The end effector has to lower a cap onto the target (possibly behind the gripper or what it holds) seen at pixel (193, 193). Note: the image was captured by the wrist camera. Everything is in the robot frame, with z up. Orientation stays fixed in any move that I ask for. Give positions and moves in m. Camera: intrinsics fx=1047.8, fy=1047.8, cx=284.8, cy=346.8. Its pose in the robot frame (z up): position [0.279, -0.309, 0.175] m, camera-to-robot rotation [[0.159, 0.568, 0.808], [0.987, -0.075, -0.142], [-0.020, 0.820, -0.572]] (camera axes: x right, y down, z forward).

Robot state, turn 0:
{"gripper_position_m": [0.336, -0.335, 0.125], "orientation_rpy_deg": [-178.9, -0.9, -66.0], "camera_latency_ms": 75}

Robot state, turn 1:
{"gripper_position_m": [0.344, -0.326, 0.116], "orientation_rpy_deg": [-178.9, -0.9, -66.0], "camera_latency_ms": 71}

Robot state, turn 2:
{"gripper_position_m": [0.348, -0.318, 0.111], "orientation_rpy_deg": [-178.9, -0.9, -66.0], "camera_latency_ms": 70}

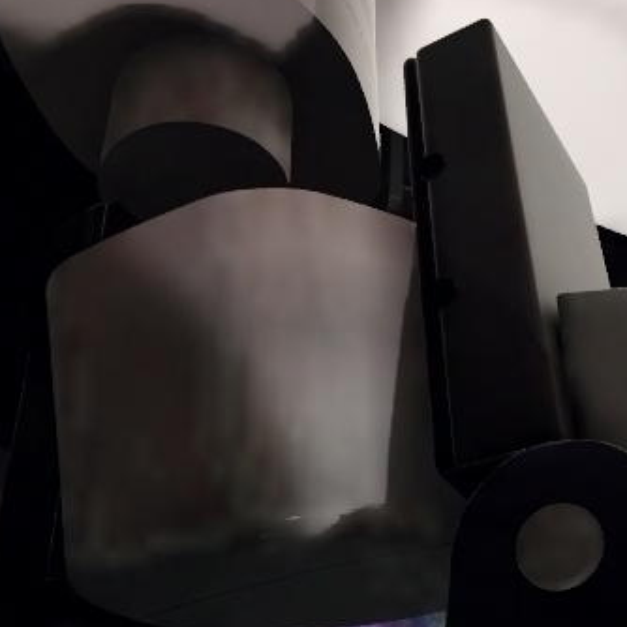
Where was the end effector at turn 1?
[0.344, -0.326, 0.116]

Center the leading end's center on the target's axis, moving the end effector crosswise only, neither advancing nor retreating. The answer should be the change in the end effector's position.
[0.003, -0.011, 0.000]

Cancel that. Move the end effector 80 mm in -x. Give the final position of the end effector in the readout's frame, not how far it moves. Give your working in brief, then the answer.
Now at [0.348, -0.318, 0.111]
Move by [-0.080, 0.000, 0.000]
x: 0.348 - 0.080 = 0.268
y: -0.318 + 0.000 = -0.318
z: 0.111 + 0.000 = 0.111
=> [0.268, -0.318, 0.111]
